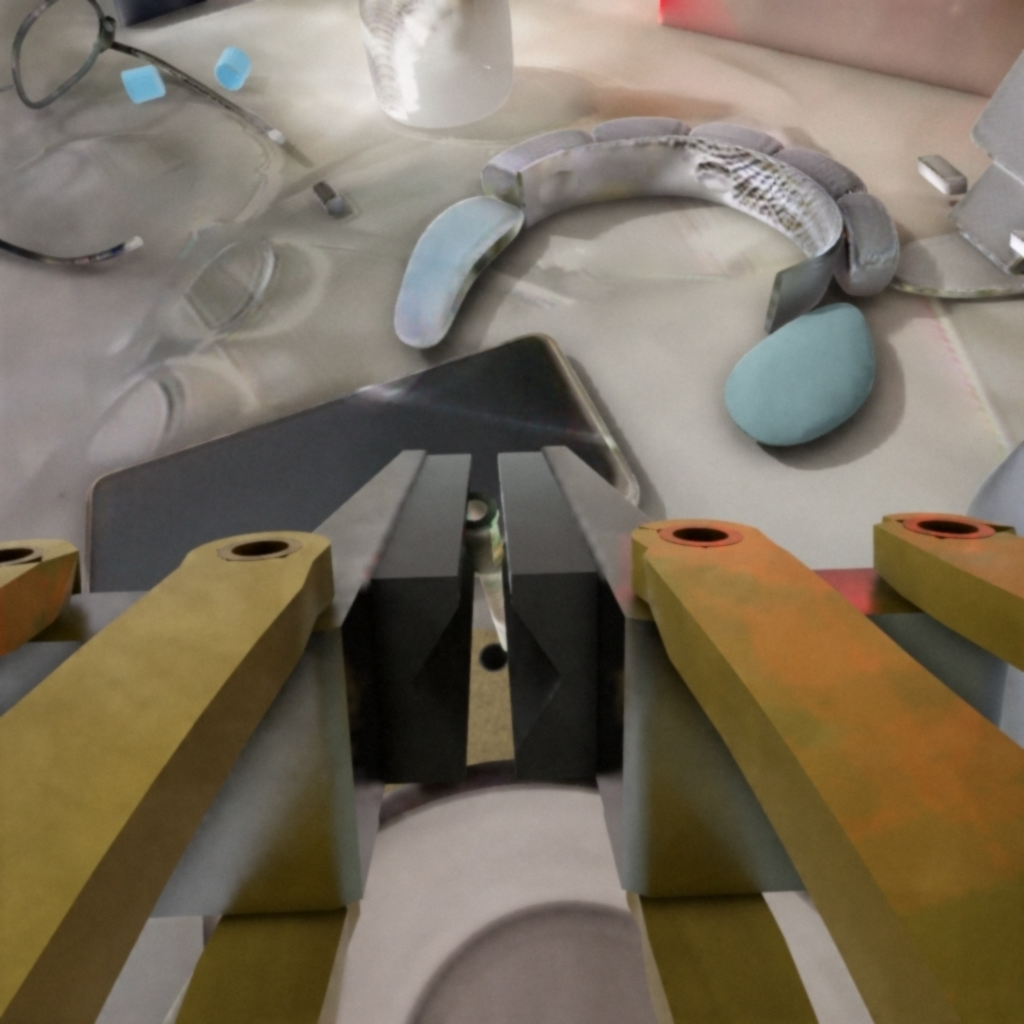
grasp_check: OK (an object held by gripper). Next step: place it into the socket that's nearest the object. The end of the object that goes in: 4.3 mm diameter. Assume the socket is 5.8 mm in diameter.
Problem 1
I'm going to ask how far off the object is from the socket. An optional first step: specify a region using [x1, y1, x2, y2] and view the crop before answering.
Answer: [440, 560, 580, 700]
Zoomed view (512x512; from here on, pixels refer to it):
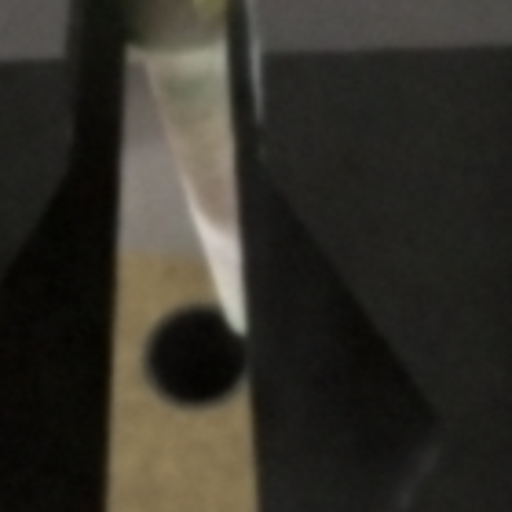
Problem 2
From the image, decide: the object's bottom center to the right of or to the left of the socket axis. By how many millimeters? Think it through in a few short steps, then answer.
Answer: Bottom at (254, 310), socket at (198, 356)
Gap along the axis ≈ 9.4 mm
Pushed straight in, it lands at (272, 373)
Its miss has a component of 65.7 px to the right
Scale that way ≈ 16.73 px/mm
Offset = 65.7 / 16.73 = 3.9 mm
So: right, 3.9 mm
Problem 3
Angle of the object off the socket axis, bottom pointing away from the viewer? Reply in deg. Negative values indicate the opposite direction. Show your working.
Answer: If it were straight, the object would be seen about 24° from end-on
It's seen about 26° from end-on
Its tail end leans 26 - 24 = 2° away from the viewer, so its bottom points toward the viewer
So: -2
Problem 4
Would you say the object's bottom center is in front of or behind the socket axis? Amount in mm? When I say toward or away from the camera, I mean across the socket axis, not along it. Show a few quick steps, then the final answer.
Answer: Bottom at (254, 310), socket at (198, 356)
Gap along the axis ≈ 9.4 mm
Pushed straight in, it lands at (272, 373)
Its miss has a component of 39.3 px toward the viewer
Scale that way ≈ 15.6 px/mm
Offset = 39.3 / 15.6 = 2.5 mm
So: in front, 2.5 mm
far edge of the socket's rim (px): (185, 312)
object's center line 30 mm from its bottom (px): (190, 40)
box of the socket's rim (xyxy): [150, 311, 246, 402]
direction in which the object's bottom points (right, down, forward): [0.10, 0.58, 0.81]
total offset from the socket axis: 4.7 mm
